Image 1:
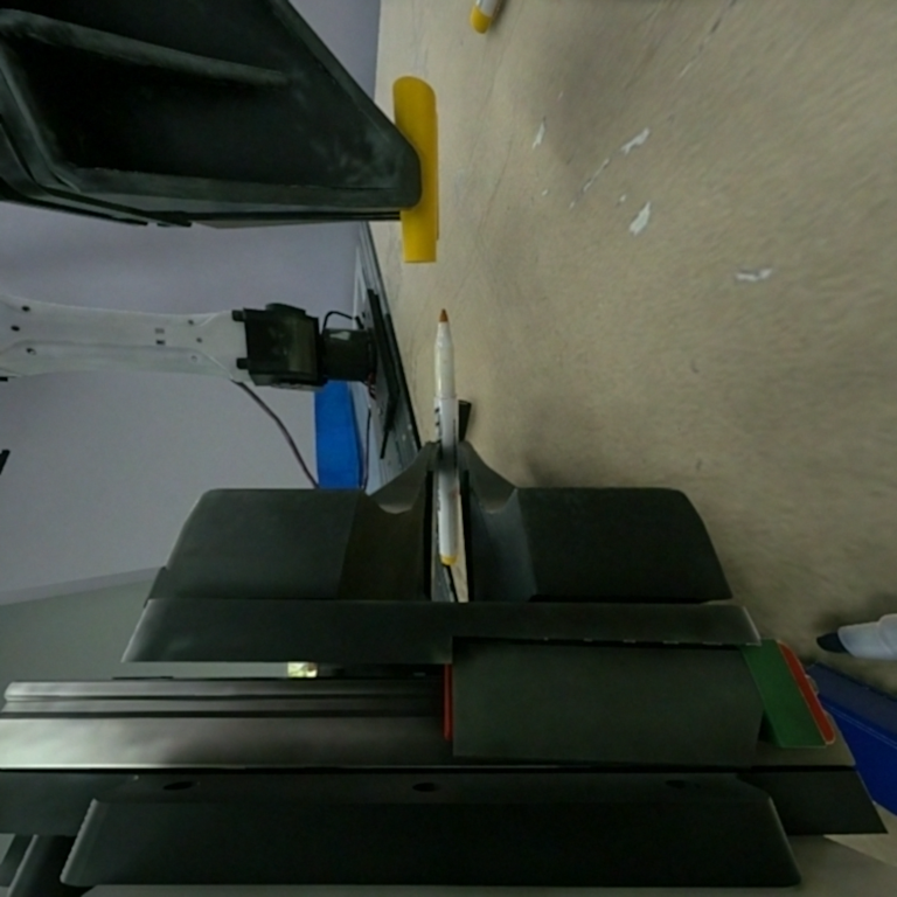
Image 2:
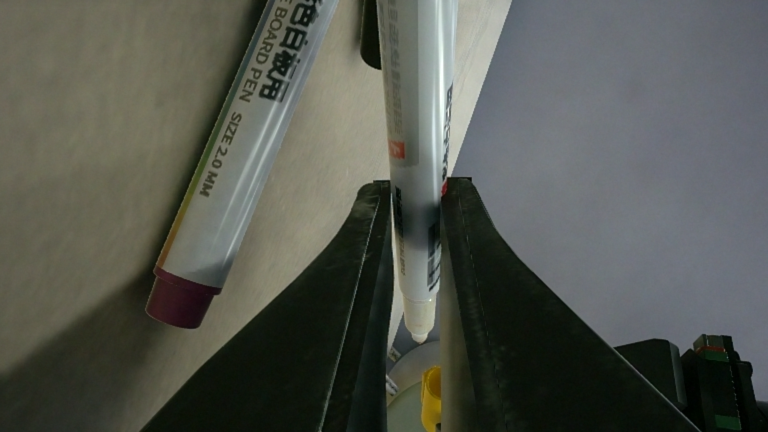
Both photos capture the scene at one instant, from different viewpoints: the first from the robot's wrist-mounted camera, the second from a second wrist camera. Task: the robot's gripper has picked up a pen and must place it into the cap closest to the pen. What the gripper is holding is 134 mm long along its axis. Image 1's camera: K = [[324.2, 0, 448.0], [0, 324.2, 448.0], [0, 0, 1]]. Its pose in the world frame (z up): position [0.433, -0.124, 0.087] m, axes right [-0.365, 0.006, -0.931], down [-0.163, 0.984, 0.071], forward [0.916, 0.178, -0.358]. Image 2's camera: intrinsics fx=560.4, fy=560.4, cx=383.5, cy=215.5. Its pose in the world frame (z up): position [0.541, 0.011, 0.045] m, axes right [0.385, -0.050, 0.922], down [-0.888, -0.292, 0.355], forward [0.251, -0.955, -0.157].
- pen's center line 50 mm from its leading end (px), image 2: (418, 245)
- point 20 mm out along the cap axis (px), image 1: (423, 326)
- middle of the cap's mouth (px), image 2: (443, 382)

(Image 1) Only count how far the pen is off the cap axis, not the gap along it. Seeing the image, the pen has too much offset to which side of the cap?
The right

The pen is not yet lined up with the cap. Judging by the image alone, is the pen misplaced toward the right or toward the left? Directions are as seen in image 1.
Toward the right
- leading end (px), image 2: (419, 341)

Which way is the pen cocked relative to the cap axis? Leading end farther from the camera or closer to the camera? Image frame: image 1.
closer

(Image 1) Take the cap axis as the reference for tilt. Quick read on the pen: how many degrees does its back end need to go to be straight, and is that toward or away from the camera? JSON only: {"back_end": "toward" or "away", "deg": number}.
{"back_end": "toward", "deg": 2}
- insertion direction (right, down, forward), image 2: [0.04, 0.56, 0.82]
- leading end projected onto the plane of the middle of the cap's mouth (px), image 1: (443, 263)

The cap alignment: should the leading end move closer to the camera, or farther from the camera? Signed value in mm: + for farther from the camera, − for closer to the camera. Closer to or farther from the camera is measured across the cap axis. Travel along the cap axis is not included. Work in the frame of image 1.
-7
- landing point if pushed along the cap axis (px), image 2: (419, 359)

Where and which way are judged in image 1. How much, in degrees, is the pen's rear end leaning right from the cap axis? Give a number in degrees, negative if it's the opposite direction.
+1
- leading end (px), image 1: (443, 308)
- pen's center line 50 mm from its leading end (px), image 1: (446, 429)
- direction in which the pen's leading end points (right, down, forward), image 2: [0.05, 0.60, 0.80]
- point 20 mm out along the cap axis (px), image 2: (447, 359)
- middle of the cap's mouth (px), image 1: (420, 262)
